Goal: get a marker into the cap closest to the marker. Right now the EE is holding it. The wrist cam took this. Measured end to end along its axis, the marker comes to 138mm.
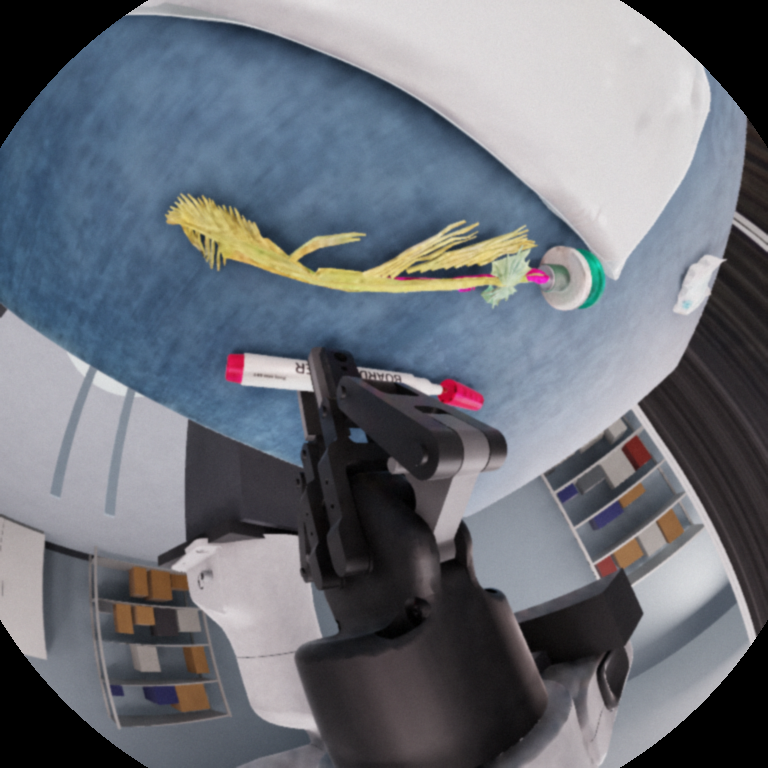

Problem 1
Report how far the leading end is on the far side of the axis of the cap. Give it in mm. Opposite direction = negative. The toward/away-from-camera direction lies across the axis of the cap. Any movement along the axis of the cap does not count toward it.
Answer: -1
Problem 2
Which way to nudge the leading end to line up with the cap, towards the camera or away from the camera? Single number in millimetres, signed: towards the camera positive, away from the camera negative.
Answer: -1
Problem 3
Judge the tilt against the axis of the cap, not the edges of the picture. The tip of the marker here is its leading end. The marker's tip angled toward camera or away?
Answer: toward
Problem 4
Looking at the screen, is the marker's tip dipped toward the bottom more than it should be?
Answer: No
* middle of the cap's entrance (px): [446, 390]
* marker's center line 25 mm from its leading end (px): [417, 387]
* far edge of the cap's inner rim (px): [439, 388]
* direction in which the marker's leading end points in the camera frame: [0.85, 0.09, 0.51]
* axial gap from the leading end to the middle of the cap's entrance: 0 mm
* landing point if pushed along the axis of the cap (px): [447, 390]
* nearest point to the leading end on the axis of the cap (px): [446, 390]
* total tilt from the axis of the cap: 13 degrees
